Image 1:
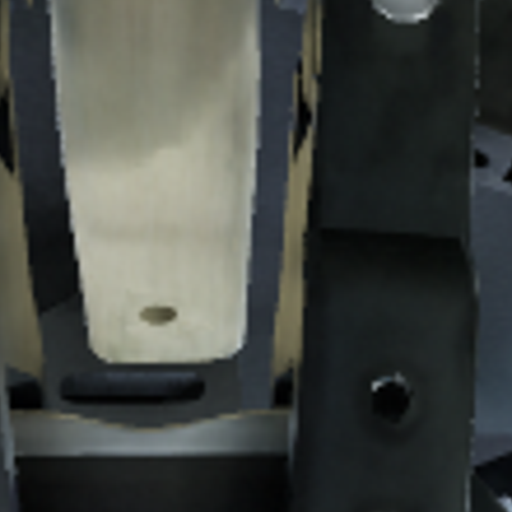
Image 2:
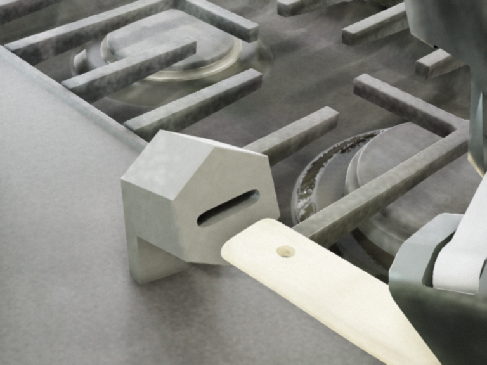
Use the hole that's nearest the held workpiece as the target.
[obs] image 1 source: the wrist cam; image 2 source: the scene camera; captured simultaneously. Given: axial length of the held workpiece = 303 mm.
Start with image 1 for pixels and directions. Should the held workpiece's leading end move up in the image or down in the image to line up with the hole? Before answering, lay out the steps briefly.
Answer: Leading end at (167, 350), hole at (132, 388)
Gap along the axis ≈ 13.5 mm
Pushed straight in, it lands at (155, 361)
Its miss has a component of 27.6 px up in the image
Scale that way ≈ 5.31 px/mm
Offset = 27.6 / 5.31 = 5.2 mm
So: Down
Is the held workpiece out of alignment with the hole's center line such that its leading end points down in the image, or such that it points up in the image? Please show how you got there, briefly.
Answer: Leading end at (167, 350)
50 mm back along its center line: (160, 193)
If it were straight, that would be at (229, 295)
The difference has a component of 104.0 px up in the image
At about 6.82 px/mm, that's 104.0 / 6.82 = 15.2 mm
Its rear end leans asin(15.2 / 50) = 18° that way, so its leading end points down in the image
So: Down
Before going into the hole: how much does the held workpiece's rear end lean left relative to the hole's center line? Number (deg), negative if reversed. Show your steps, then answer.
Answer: Leading end at (167, 350)
50 mm back along its center line: (160, 193)
If it were straight, that would be at (229, 295)
The difference has a component of 64.4 px left
At about 6.93 px/mm, that's 64.4 / 6.93 = 9.3 mm
Its rear end leans asin(9.3 / 50) = 11° that way, so its leading end points right
So: 11
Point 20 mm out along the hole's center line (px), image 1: (149, 373)
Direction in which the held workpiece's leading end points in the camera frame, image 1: [0.00, 0.65, 0.76]
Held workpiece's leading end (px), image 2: (243, 235)
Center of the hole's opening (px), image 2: (229, 208)
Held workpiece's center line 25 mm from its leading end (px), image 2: (300, 269)
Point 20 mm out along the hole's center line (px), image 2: (262, 221)
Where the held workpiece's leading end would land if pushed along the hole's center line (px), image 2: (222, 225)
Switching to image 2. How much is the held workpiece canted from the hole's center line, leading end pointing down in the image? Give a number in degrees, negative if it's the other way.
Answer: -7
